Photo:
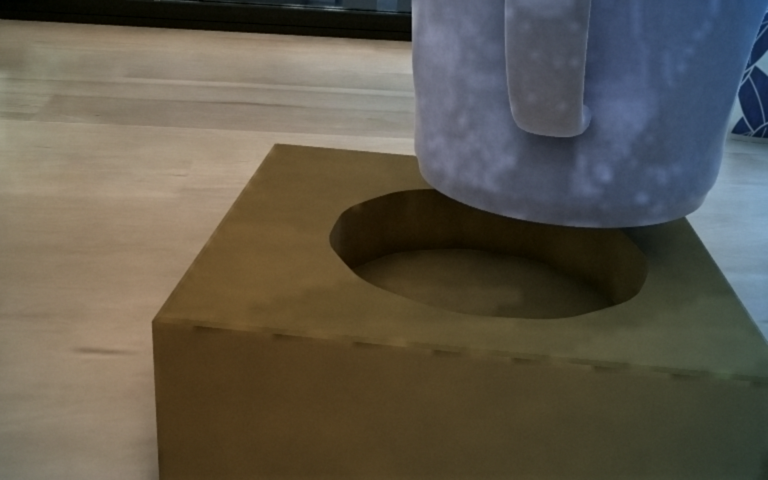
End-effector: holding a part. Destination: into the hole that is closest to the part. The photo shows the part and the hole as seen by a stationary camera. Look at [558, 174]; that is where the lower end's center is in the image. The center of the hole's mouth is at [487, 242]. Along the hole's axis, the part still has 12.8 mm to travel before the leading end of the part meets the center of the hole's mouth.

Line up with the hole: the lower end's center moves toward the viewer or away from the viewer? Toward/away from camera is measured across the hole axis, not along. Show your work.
Lower end at [558, 174], hole at [487, 242]
Gap along the axis ≈ 12.8 mm
Pushed straight in, it lands at [551, 222]
Its miss has a component of 28.3 px away from the viewer
Scale that way ≈ 1.56 px/mm
Offset = 28.3 / 1.56 = 18.1 mm
Answer: Toward
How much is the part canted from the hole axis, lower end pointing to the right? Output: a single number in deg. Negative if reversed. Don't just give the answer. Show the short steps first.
Lower end at [558, 174]
30 mm back along its center line: [575, 49]
If it were straight, that would be at [578, 49]
The difference has a component of 3.3 px to the left
At about 4.46 px/mm, that's 3.3 / 4.46 = 0.7 mm
Its tail end leans asin(0.7 / 30) = 1° that way, so its lower end points to the right
Answer: +1
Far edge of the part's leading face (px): [560, 136]
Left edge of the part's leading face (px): [419, 159]
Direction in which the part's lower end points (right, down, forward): [-0.04, 0.92, 0.40]
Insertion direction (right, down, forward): [-0.07, 0.92, 0.40]
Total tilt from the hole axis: 1°
